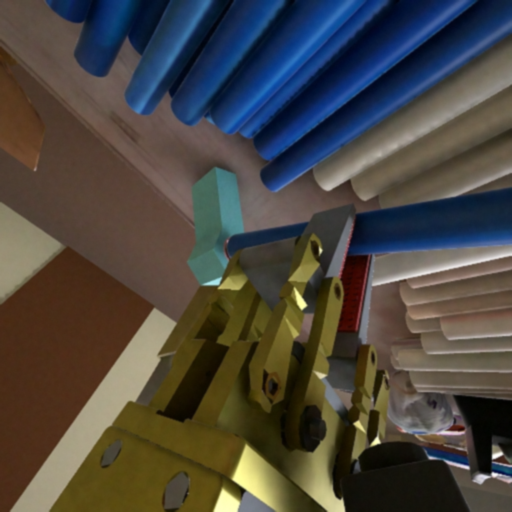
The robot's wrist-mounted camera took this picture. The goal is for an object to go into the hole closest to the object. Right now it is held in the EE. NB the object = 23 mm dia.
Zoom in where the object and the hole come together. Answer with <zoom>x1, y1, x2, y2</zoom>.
<zoom>180, 200, 280, 300</zoom>
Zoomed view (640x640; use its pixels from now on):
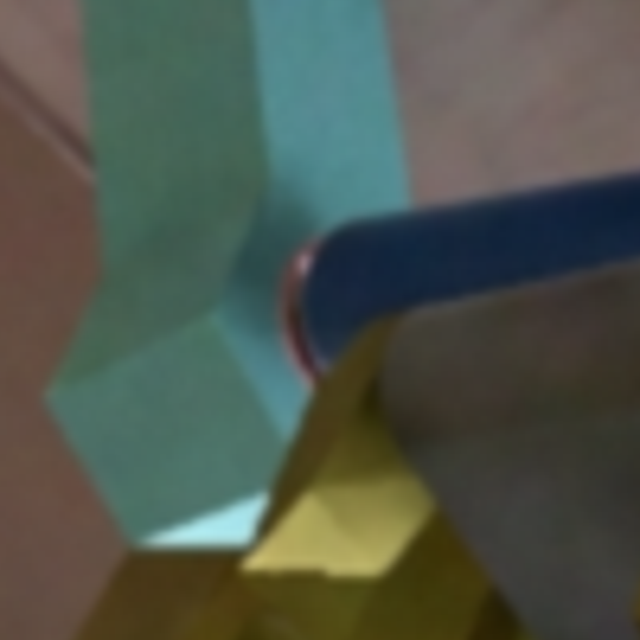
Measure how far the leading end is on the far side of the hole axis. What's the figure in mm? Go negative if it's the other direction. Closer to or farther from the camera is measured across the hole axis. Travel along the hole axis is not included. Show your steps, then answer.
Leading end at (365, 310), hole at (360, 328)
Gap along the axis ≈ 9.8 mm
Pushed straight in, it lands at (317, 332)
Its miss has a component of 40.6 px nearer to the camera
Scale that way ≈ 5.62 px/mm
Offset = 40.6 / 5.62 = 7.2 mm
Answer: -7.2
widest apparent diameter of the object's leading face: 183 px
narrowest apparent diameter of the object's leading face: 135 px
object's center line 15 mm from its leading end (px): (449, 300)
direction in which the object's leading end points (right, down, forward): [-0.72, 0.06, 0.69]
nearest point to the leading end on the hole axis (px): (408, 306)
